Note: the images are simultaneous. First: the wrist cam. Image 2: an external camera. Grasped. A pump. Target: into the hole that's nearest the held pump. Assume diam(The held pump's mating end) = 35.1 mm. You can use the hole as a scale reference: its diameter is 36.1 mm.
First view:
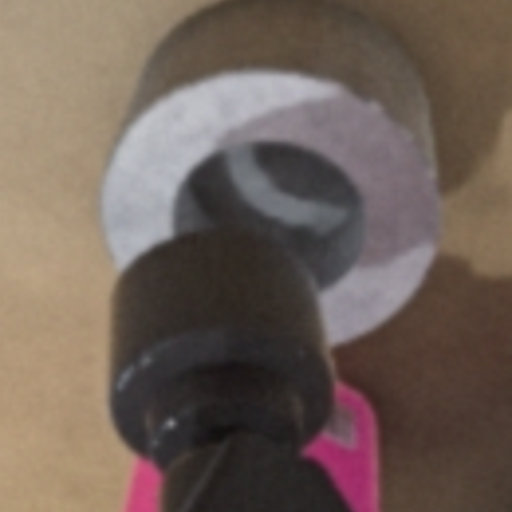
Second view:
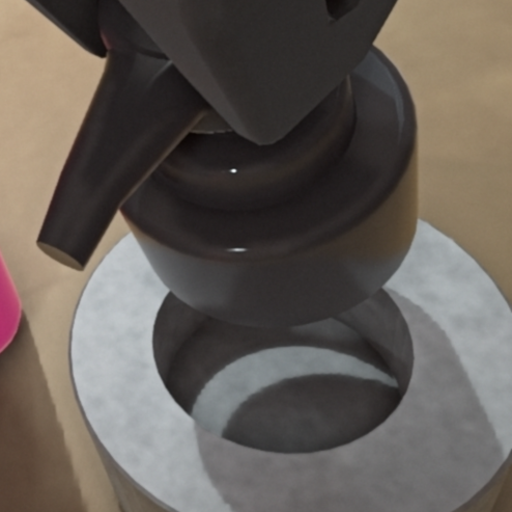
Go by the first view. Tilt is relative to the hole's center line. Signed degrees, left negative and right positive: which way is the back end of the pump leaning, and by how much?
+10.0°

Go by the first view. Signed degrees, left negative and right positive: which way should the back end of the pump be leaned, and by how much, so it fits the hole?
-10.0°

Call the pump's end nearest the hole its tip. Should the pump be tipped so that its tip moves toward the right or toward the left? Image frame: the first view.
Its tip should move toward the right.

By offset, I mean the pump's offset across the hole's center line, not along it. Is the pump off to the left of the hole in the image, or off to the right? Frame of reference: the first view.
It's off to the left.

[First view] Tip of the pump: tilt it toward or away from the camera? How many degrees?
Away, 3.1°

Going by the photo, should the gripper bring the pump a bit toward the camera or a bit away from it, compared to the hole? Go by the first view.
A bit toward the camera, 2.1 mm.

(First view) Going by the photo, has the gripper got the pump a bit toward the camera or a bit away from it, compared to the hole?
A bit away from the camera, 2.1 mm.

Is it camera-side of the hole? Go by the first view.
No.
